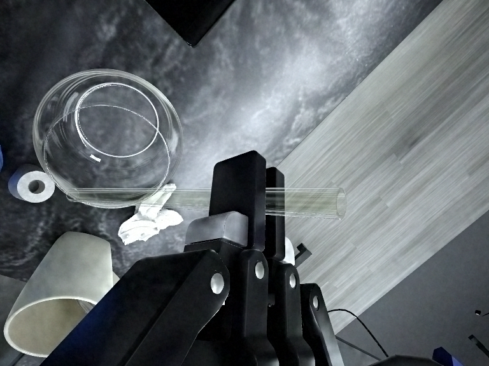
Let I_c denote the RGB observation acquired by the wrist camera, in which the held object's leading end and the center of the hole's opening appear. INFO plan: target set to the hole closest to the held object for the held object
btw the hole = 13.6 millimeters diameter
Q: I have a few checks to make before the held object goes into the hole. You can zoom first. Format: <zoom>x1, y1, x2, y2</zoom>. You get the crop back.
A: <zoom>0, 140, 110, 250</zoom>
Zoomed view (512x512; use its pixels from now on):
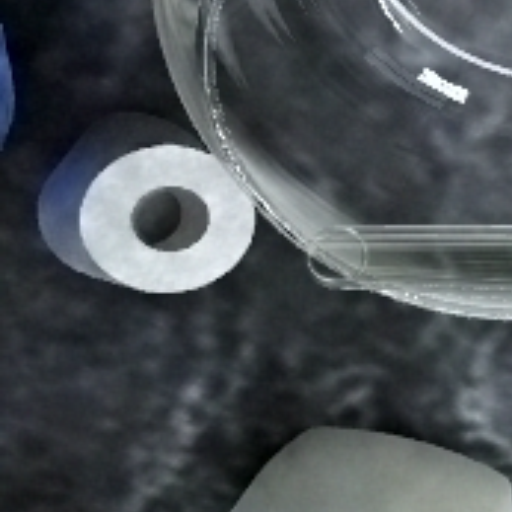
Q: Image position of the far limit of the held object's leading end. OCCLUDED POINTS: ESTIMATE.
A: (368, 262)
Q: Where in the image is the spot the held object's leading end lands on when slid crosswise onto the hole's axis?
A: (334, 247)
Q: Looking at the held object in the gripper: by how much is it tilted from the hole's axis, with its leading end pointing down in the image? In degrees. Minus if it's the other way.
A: 4
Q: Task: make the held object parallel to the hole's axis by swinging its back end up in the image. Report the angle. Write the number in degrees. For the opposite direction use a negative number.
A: -4
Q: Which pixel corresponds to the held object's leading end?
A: (336, 257)
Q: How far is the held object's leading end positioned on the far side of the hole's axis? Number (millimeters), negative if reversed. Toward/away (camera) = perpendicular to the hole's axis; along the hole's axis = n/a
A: 0.7
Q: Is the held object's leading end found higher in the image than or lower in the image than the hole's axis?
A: Lower
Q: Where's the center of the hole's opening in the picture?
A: (171, 219)
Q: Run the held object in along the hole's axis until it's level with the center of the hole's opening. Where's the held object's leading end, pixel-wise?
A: (173, 226)
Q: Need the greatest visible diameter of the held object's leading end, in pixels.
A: 67
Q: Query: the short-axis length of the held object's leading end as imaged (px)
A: 61
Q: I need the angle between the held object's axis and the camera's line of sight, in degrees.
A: 21
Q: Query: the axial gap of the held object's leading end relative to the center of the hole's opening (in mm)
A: 84.4
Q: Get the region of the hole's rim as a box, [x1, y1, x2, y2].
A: [130, 186, 209, 251]
